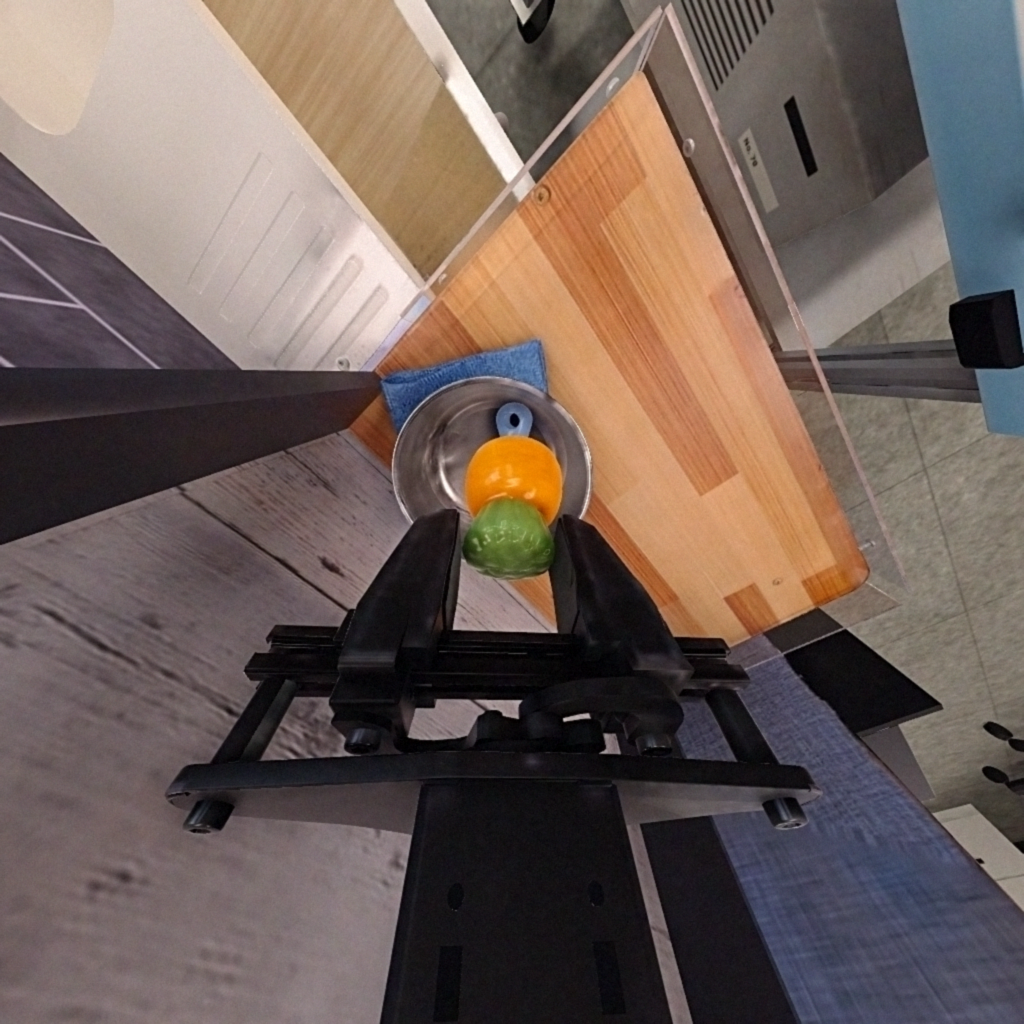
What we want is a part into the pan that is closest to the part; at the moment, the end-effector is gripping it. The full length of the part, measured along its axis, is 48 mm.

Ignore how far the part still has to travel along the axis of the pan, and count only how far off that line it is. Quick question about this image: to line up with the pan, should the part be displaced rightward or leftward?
It should be displaced leftward.
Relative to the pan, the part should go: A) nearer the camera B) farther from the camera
B
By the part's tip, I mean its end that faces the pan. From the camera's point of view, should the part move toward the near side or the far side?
Toward the far side.
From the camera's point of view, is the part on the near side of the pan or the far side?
The near side.
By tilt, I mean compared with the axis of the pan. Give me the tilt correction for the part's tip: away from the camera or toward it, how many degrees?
Away from the camera, 24.5°
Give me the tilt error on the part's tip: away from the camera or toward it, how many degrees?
Toward the camera, 24.5°
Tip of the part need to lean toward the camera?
No
